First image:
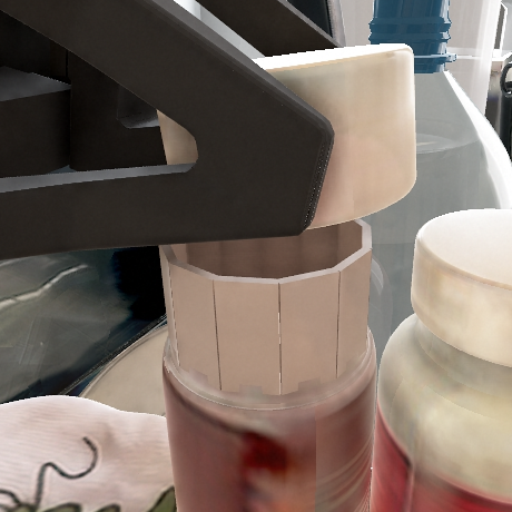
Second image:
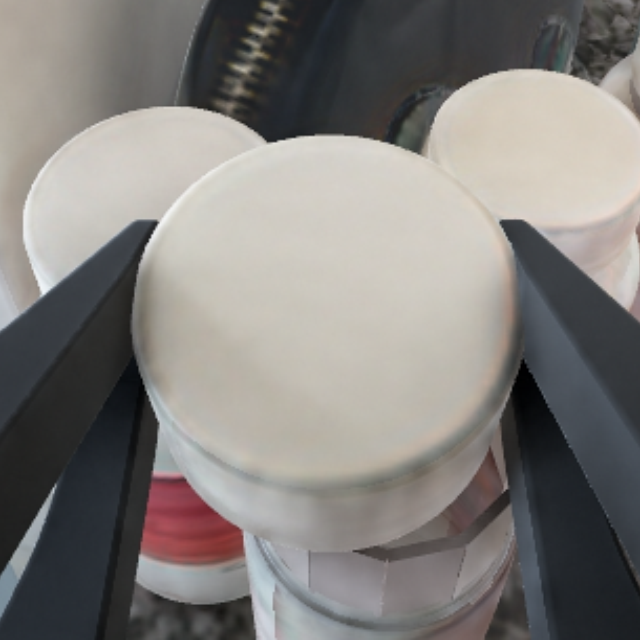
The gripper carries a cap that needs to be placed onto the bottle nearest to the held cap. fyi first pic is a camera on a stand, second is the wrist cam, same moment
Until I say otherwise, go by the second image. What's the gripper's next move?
Tilt the cap's upper end 6° away from the viewer, pivoting on its bottom. Shift the cap 7.4 mm to the right and 2.0 mm toward the viewer. Then push it straight on.
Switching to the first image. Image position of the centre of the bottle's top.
[266, 232]
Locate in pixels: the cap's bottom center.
[294, 192]
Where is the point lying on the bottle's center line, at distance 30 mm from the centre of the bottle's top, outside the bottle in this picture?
[260, 35]
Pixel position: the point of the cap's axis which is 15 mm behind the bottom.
[284, 102]
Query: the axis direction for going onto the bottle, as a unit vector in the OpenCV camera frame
[0.01, 0.93, 0.38]
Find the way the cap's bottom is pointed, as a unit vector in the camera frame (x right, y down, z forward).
[0.12, 0.94, 0.33]
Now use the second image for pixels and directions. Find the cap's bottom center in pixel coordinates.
[329, 377]
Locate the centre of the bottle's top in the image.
[390, 415]
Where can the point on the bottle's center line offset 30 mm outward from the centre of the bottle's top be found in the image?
[405, 269]
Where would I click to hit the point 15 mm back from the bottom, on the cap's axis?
[329, 320]
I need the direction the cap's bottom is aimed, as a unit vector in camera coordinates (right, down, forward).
[0.00, 0.59, 0.81]
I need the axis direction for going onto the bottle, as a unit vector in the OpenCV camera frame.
[-0.01, 0.68, 0.74]
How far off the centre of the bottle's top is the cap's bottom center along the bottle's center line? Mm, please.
4.6 mm
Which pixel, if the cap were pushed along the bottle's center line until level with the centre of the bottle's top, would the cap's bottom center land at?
[329, 396]
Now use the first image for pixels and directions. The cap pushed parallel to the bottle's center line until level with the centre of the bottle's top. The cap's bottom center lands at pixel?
[294, 218]
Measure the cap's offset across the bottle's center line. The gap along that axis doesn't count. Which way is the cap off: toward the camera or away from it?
Away from the camera, 6.0 mm.
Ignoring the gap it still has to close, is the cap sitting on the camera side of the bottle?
No
